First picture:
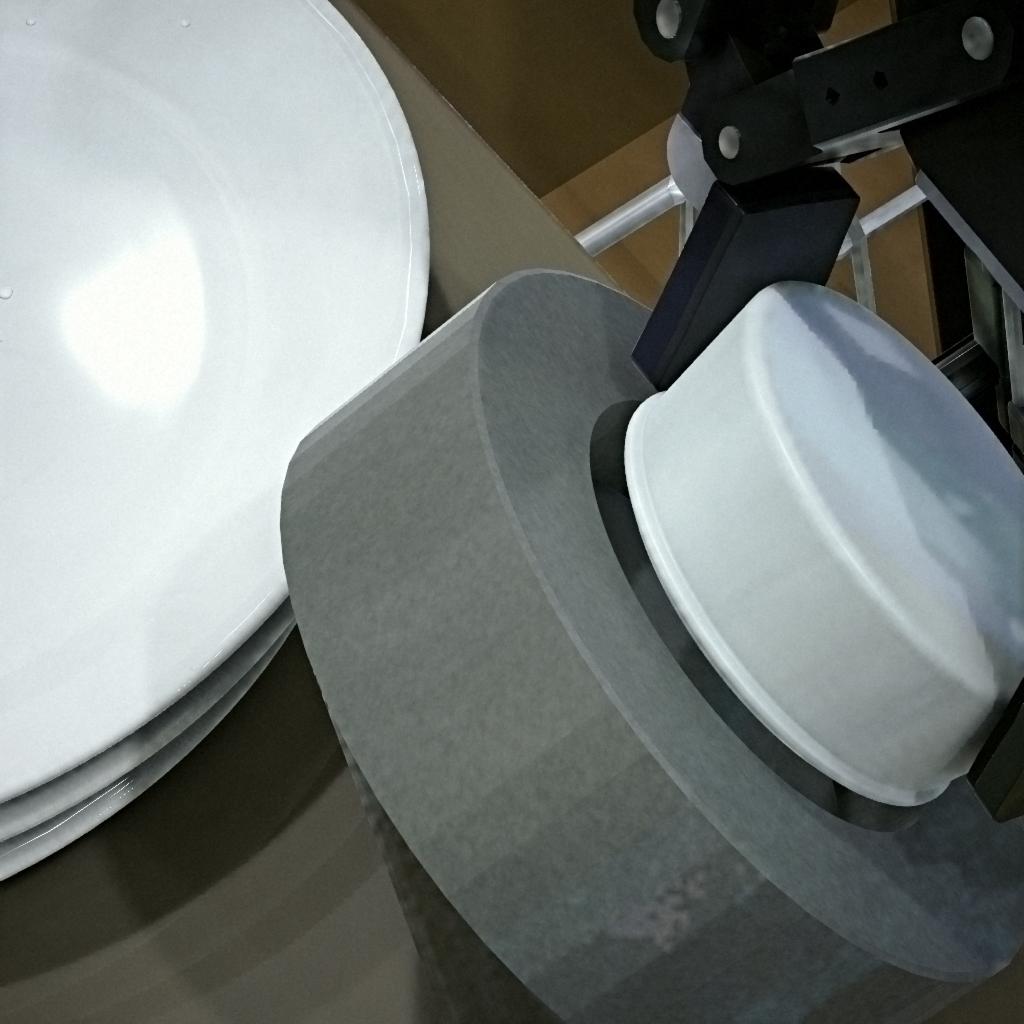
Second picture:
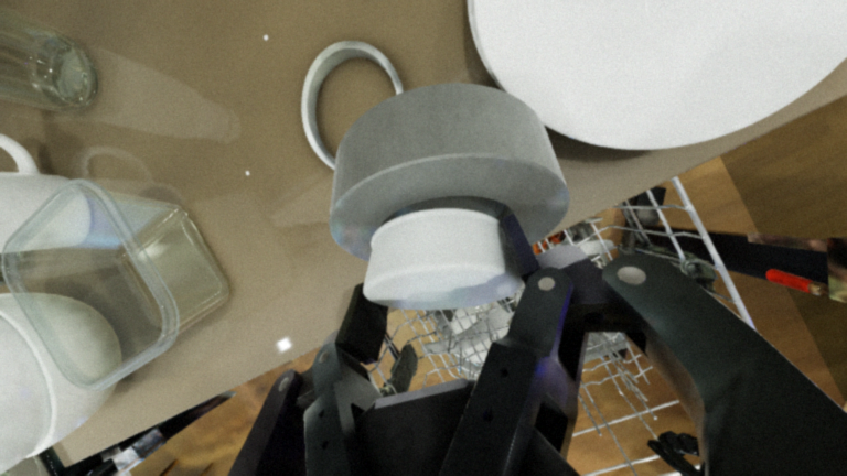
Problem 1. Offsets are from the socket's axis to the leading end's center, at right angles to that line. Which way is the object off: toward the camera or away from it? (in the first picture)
Toward the camera, 6.2 mm.
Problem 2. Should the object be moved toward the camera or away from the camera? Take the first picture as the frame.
away from the camera
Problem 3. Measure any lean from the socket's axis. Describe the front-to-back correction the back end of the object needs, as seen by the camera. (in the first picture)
Leaning away from the camera
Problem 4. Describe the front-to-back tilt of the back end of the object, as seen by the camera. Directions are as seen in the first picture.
Leaning toward the camera
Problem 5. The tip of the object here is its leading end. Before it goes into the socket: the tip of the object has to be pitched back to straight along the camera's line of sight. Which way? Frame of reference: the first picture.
Toward the lens
